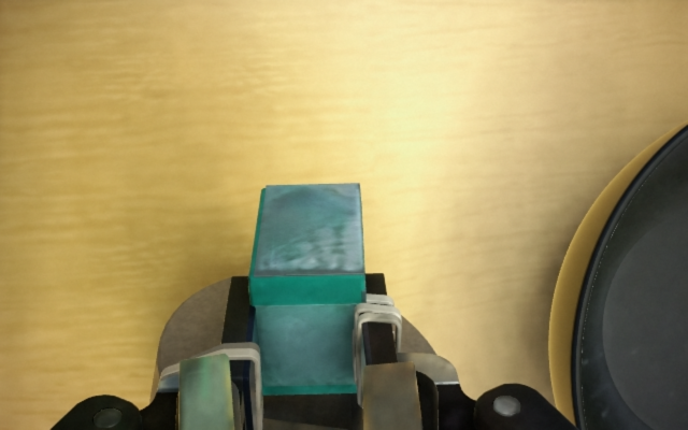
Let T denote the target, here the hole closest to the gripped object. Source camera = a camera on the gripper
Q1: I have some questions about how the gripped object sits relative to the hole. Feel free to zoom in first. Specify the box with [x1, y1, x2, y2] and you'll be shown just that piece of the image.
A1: [180, 70, 540, 430]
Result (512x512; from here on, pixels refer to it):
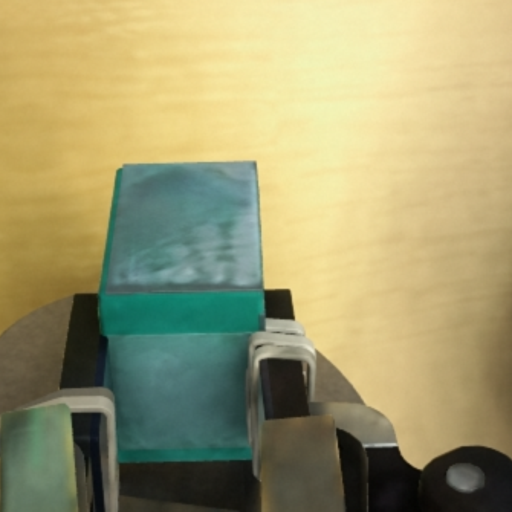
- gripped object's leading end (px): (193, 387)
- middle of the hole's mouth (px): (184, 417)
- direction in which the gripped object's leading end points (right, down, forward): [0.03, 0.84, 0.54]
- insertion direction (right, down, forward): [-0.24, 0.82, 0.53]
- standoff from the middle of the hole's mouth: 8 mm
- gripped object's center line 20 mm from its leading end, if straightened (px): (218, 305)
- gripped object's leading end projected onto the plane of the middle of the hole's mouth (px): (184, 417)
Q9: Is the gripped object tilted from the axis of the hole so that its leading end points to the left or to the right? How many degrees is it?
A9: 15° right
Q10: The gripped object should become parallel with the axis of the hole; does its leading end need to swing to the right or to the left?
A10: left
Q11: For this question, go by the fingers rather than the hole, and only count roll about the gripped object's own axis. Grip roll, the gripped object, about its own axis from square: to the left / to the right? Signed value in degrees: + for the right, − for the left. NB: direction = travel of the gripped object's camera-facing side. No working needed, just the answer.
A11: -1
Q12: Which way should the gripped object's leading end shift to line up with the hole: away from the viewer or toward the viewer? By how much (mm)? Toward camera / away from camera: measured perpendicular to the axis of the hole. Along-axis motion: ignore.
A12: 0 mm
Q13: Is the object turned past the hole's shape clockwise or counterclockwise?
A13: clockwise
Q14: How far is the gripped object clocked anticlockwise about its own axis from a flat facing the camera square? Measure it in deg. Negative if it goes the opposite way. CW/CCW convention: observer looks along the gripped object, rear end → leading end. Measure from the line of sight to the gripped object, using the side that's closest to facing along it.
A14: -3
